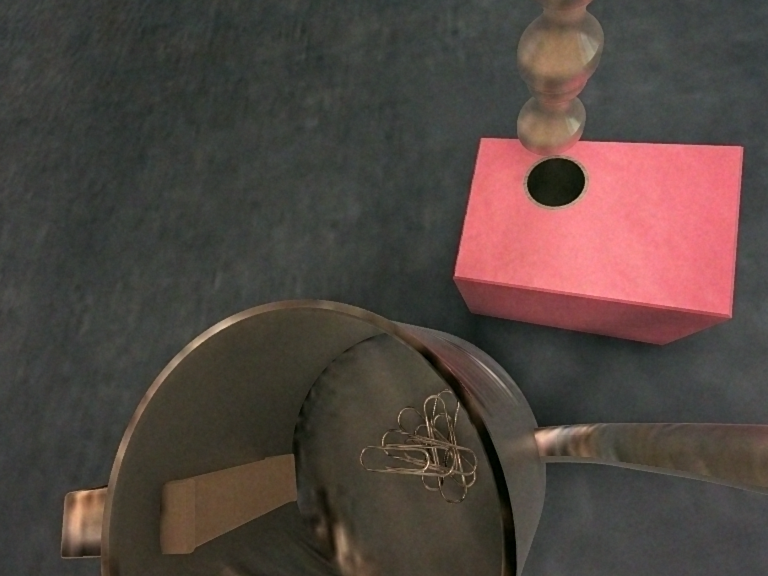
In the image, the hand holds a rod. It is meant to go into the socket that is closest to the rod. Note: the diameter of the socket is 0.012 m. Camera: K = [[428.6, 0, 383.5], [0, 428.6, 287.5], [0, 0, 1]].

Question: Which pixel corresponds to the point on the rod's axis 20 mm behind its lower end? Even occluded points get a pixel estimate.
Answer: (561, 41)
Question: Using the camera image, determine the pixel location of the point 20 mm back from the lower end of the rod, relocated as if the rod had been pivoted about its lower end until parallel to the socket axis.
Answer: (559, 43)
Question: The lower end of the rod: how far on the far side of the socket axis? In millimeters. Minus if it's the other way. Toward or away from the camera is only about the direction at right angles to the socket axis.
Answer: -1.3
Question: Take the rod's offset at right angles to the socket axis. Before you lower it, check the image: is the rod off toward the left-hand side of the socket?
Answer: Yes
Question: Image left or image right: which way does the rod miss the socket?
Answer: Image left
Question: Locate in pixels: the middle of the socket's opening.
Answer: (555, 182)
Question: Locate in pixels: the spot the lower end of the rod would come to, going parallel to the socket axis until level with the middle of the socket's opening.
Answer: (542, 186)
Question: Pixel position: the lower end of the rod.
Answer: (549, 130)
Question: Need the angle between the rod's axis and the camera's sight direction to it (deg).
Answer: 34°
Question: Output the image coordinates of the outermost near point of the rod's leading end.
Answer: (545, 158)
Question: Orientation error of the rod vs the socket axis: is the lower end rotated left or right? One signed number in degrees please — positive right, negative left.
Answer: -1
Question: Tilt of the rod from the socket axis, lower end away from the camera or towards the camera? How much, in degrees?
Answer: Towards, 1°
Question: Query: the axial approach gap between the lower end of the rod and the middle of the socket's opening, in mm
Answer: 21.3 mm
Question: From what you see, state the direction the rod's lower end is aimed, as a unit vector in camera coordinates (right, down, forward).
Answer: [0.27, 0.26, 0.93]
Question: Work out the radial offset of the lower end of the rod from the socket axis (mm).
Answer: 2.8 mm
